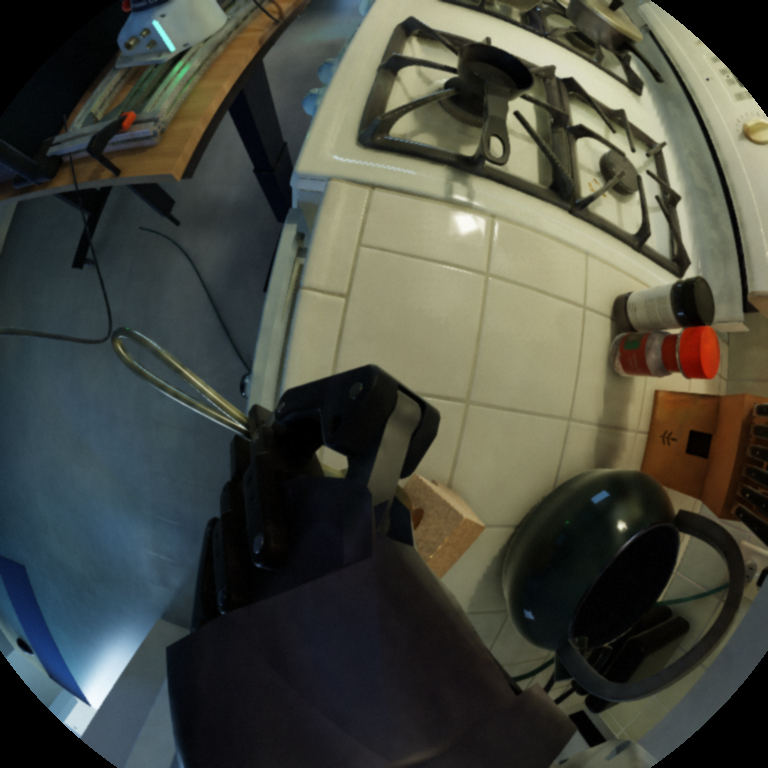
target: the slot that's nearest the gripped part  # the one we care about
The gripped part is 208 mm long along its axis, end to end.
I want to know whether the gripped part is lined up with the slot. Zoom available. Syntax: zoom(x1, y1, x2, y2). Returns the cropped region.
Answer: zoom(280, 430, 470, 620)
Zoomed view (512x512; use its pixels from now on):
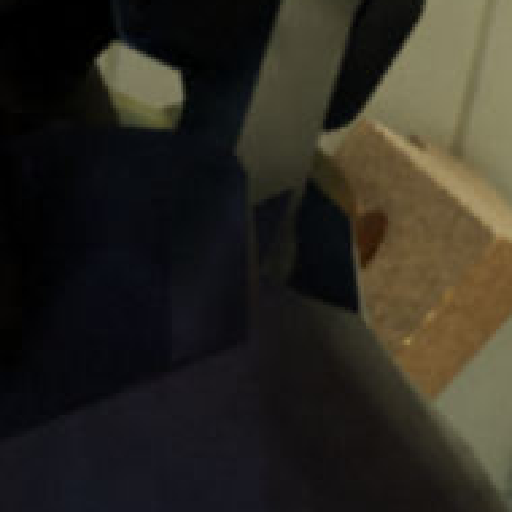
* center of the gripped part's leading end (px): [349, 231]
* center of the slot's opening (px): [339, 261]
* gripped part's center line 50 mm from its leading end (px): [175, 146]
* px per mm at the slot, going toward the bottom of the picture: 4.0
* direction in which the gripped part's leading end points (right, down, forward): [0.78, 0.54, 0.32]
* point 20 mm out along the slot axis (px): [291, 244]
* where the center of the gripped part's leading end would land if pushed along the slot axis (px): [361, 236]
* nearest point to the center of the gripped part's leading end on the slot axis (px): [326, 256]
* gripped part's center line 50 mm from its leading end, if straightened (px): [214, 175]

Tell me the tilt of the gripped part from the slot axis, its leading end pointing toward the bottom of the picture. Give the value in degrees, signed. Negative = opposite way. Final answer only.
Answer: +3.3

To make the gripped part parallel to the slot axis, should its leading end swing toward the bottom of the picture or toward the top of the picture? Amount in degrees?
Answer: up, 3.3°

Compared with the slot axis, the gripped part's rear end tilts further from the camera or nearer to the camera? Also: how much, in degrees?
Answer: further, 20.1°

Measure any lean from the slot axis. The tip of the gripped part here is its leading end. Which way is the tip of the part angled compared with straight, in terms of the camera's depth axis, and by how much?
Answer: Toward the camera, 20.1°

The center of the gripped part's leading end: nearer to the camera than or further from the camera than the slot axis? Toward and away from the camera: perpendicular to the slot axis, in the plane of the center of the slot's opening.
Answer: nearer

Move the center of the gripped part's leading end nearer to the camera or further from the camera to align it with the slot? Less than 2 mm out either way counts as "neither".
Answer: further
